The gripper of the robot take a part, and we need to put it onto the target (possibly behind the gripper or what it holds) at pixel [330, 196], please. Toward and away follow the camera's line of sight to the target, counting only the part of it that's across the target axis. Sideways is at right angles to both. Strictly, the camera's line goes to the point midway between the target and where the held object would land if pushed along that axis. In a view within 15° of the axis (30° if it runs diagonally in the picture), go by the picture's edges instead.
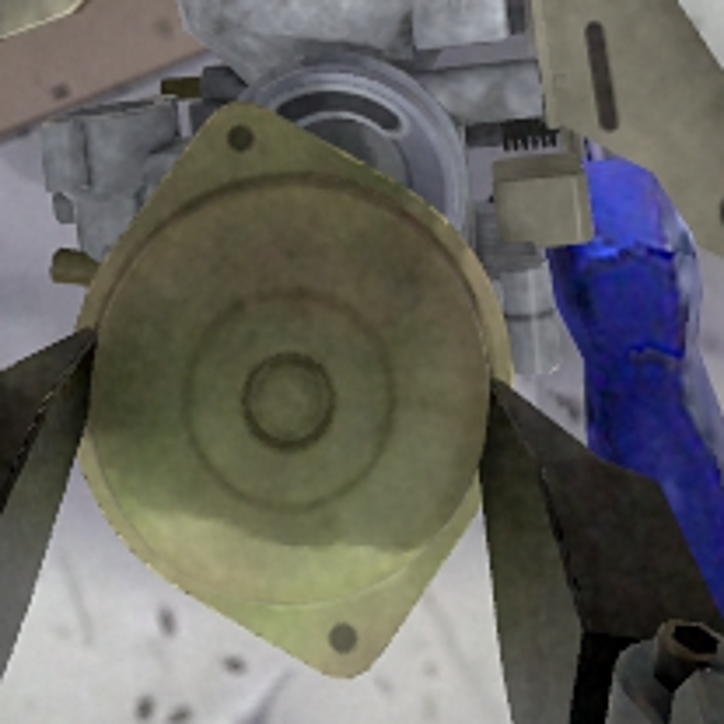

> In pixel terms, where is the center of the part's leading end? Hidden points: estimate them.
[290, 379]
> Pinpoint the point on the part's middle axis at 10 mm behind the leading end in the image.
[289, 397]
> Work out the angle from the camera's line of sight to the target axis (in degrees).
13
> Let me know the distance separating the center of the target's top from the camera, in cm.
18.9 cm
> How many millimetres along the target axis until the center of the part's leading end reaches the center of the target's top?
Hard to tell when looking along the axis: probably 7 to 27 mm. A look from the side would help.
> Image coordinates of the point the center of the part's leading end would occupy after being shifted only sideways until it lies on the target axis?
[310, 237]
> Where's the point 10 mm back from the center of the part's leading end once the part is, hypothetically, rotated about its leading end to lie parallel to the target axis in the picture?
[279, 410]
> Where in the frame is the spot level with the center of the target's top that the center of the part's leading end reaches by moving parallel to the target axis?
[313, 320]
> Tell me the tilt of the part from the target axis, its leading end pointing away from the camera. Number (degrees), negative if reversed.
+10
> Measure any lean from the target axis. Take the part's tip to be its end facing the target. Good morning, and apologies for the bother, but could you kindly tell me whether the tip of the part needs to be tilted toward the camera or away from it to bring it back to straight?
Toward
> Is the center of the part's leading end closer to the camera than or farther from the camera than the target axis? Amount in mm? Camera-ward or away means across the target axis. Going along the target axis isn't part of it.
16 mm farther
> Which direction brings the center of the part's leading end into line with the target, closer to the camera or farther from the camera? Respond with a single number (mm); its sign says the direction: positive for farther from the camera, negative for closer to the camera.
-16
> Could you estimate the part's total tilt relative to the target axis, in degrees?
10
